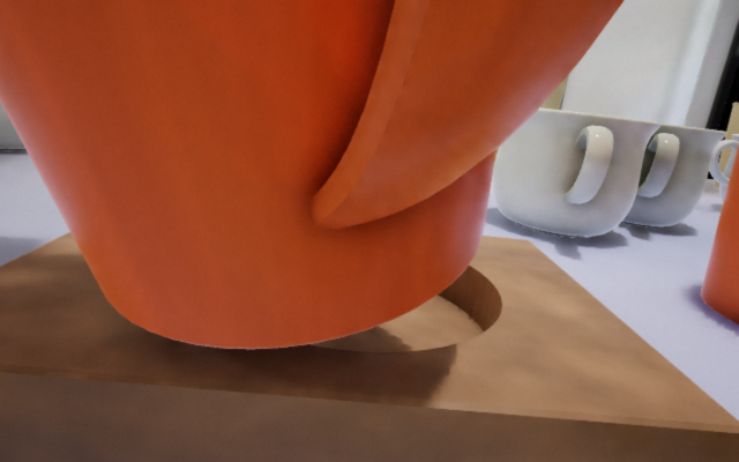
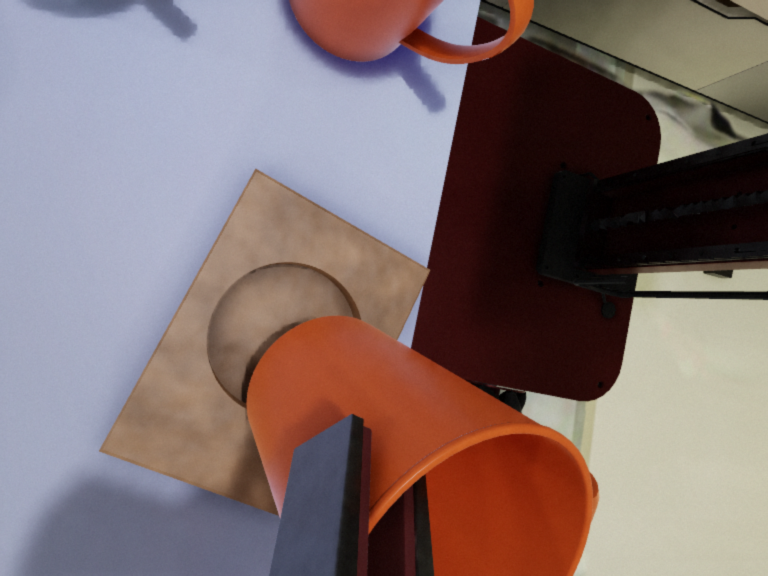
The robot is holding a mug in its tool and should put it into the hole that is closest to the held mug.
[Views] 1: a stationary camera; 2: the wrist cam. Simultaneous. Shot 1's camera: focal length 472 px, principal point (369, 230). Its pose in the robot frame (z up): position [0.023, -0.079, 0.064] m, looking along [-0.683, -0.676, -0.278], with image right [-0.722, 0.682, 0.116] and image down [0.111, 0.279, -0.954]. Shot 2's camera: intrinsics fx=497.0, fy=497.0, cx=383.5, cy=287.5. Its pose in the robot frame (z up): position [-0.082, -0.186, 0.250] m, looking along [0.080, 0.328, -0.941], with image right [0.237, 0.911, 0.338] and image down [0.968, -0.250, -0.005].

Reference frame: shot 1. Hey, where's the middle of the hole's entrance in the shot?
(352, 273)
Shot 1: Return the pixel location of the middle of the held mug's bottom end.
(297, 218)
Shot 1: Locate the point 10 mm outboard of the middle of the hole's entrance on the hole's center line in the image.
(357, 234)
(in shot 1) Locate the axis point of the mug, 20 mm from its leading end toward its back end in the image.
(281, 114)
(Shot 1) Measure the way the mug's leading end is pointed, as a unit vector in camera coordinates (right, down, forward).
[0.05, 0.86, 0.51]
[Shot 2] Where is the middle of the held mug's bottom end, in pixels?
(326, 390)
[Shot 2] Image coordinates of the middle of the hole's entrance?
(289, 339)
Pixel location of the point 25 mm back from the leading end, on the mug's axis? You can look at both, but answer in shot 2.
(349, 418)
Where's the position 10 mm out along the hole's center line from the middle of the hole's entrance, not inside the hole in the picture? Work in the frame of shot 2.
(292, 341)
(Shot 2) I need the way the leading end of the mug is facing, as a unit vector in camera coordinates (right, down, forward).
[-0.46, -0.26, 0.85]
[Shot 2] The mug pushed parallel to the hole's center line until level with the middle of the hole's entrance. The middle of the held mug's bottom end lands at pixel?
(317, 382)
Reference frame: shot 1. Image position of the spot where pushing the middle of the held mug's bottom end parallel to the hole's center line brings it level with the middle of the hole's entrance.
(291, 306)
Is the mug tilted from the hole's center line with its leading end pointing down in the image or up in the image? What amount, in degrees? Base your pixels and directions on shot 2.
16° up
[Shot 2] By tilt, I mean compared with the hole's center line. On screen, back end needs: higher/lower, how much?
Higher, 16°
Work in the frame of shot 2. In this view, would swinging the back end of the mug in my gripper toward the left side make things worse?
No
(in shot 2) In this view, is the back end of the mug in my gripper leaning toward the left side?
No
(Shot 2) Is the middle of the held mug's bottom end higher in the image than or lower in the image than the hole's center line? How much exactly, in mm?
20.4 mm lower
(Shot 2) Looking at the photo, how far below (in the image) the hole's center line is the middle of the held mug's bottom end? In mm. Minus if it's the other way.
20.4
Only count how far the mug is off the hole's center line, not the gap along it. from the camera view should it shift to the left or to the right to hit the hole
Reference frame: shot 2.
to the left
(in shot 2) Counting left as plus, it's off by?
-13.0 mm
